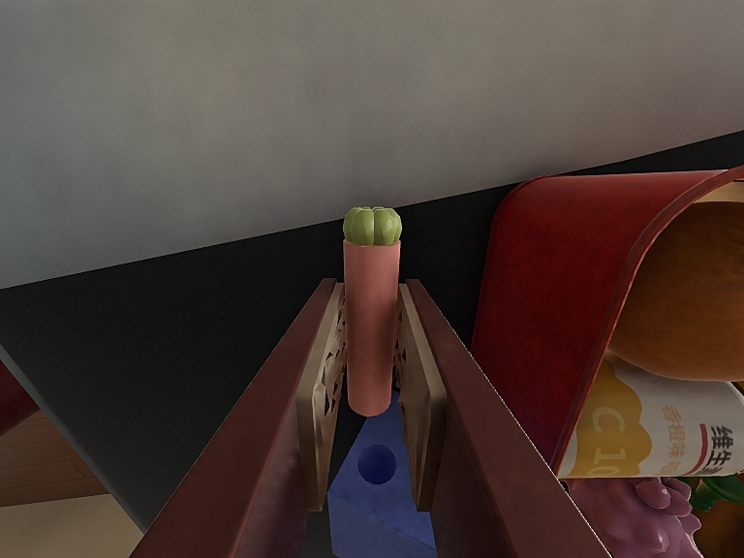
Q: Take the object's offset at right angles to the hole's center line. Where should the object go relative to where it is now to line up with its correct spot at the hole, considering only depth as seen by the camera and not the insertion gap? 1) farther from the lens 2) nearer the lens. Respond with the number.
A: 1

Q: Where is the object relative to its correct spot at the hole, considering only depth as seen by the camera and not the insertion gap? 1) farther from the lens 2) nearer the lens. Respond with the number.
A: 2

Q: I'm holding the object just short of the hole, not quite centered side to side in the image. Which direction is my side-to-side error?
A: Leftward.
